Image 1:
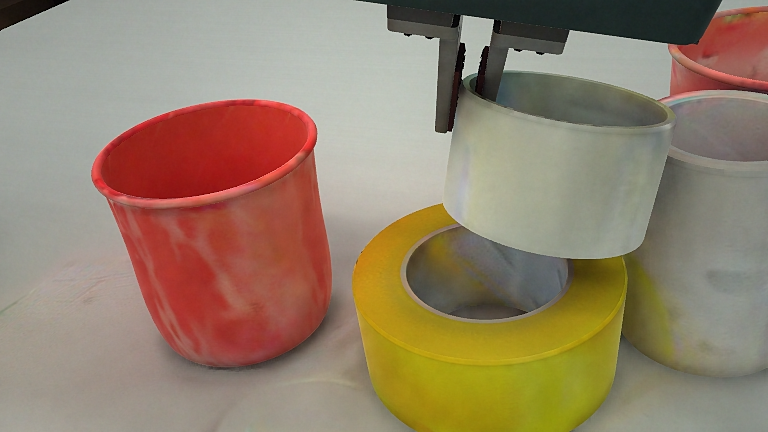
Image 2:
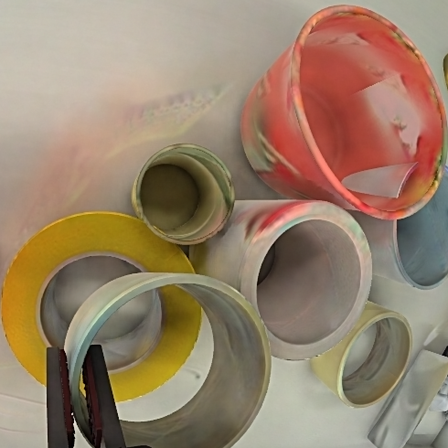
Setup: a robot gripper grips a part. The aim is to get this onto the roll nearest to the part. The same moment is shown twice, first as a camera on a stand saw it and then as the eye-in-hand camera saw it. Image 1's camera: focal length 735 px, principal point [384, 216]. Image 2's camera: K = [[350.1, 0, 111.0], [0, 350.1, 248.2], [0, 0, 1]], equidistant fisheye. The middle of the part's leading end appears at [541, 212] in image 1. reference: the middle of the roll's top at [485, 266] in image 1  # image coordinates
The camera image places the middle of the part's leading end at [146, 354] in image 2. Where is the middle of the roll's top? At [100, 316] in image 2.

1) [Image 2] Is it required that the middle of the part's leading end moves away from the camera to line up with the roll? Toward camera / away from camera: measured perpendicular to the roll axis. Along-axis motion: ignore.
No

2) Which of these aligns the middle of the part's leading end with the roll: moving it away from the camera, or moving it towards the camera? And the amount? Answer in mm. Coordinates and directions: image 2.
Towards, 10.8 mm

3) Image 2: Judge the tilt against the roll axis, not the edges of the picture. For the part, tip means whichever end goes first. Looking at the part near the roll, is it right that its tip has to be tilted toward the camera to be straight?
Yes

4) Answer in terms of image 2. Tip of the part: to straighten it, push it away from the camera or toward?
Toward

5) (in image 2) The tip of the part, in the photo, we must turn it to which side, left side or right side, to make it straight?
right

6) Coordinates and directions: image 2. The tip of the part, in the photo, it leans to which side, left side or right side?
left
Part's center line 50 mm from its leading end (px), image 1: [564, 105]
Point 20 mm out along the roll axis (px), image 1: [484, 233]
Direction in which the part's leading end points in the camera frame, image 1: [-0.11, 0.91, 0.40]
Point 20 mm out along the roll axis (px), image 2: [99, 327]
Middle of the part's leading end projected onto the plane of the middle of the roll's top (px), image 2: [141, 330]
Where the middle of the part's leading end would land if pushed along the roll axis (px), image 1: [540, 279]
